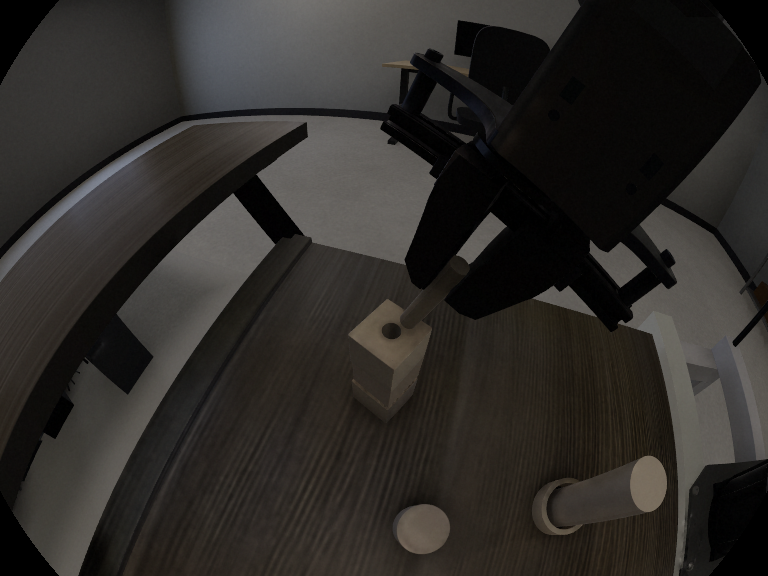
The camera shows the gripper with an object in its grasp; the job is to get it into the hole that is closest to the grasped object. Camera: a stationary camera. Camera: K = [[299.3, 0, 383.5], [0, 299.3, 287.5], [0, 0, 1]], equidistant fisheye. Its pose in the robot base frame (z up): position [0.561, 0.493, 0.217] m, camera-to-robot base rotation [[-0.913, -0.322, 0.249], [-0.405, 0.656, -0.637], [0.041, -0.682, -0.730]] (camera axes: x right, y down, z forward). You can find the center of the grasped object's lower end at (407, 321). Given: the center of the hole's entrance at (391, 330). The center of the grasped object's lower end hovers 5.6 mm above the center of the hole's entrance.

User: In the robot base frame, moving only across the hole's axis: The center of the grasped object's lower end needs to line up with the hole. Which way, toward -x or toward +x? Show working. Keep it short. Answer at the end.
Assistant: Move to the right ≈ -7.0 mm, along [-0.96, -0.27, 0.00]
Move away from the viewer ≈ -2.9 mm, along [0.27, -0.96, 0.00]
x: -7.0 × -0.96 + -2.9 × 0.27 = 5.9 mm
=> +x
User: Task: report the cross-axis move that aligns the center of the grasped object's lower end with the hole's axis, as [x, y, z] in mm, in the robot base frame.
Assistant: [6.0, 4.6, 0.0]
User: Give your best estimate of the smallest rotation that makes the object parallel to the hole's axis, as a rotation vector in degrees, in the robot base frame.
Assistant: [2, 20, 0]
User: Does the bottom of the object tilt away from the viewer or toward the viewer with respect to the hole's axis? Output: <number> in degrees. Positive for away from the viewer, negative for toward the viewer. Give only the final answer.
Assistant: 7
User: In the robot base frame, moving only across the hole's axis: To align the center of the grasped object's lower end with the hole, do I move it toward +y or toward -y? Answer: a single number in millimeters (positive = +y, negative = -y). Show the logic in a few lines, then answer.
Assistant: Move to the right ≈ -7.0 mm, along [-0.96, -0.27, 0.00]
Move away from the viewer ≈ -2.9 mm, along [0.27, -0.96, 0.00]
y: -7.0 × -0.27 + -2.9 × -0.96 = 4.7 mm
=> 4.7
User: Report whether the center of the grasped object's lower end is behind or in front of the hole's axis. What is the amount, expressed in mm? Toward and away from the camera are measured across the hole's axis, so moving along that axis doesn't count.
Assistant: 2.9 mm behind
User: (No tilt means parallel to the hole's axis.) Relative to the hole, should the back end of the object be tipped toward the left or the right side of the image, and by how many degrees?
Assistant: Toward the left side, 19 degrees
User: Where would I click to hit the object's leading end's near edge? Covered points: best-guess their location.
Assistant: (406, 329)
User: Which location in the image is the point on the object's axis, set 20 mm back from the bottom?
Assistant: (427, 300)
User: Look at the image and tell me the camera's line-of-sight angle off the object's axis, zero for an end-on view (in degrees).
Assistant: 36
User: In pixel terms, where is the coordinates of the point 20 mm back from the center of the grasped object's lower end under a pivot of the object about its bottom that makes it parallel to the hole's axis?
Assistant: (412, 292)
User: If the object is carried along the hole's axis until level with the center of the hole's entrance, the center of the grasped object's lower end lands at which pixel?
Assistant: (406, 328)
